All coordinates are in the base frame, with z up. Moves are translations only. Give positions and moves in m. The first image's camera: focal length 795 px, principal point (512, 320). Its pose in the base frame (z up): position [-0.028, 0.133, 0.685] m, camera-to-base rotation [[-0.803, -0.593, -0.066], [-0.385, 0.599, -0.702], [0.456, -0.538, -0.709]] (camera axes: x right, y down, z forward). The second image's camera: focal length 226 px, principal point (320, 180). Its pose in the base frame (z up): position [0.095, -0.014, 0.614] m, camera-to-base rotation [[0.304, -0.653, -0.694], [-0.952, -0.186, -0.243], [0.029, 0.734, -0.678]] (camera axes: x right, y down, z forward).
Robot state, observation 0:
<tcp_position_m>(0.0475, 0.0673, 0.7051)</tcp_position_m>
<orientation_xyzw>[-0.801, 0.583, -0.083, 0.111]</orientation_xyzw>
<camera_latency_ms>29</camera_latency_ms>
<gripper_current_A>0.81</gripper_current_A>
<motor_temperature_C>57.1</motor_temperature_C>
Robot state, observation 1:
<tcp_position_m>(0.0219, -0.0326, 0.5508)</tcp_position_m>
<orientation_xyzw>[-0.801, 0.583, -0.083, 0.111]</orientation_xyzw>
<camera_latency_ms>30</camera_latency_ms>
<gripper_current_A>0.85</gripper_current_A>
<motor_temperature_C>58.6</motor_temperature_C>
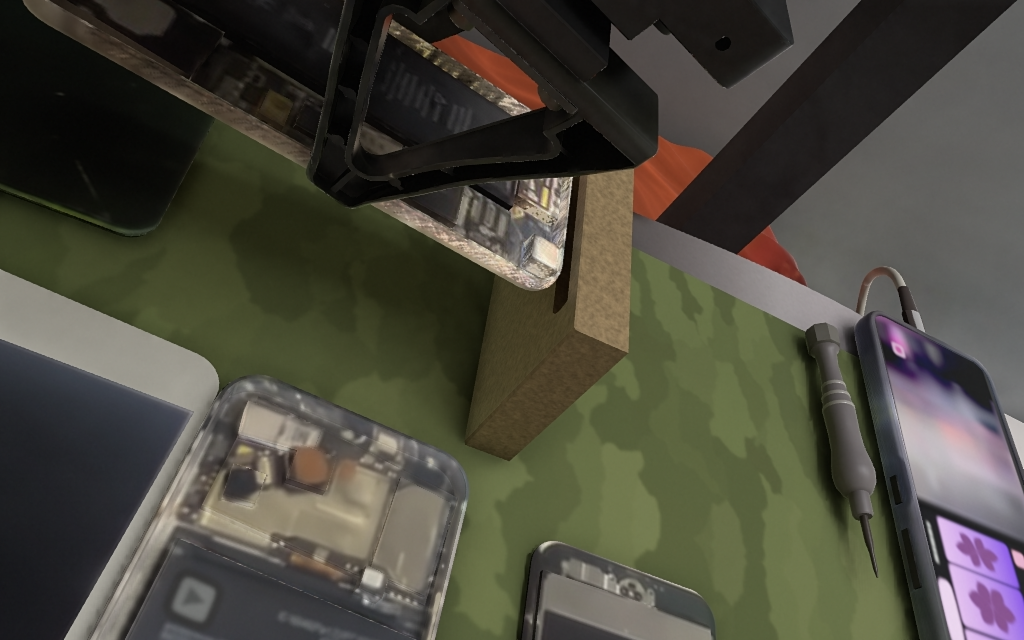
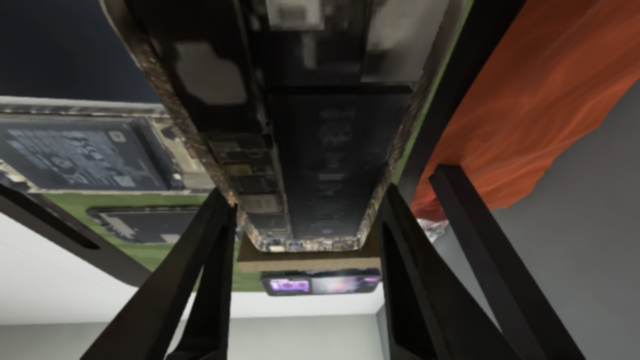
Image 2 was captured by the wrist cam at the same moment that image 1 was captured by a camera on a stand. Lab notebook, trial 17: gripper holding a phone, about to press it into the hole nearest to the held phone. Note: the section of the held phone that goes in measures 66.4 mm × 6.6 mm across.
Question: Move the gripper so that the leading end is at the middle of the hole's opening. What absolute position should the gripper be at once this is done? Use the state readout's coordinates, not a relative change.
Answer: (0.0196, -0.0333, 0.5492)
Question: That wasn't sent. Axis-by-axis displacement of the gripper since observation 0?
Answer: (-0.0256, -0.0999, -0.1543)
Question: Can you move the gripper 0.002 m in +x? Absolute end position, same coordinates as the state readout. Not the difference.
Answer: (0.0239, -0.0326, 0.5508)
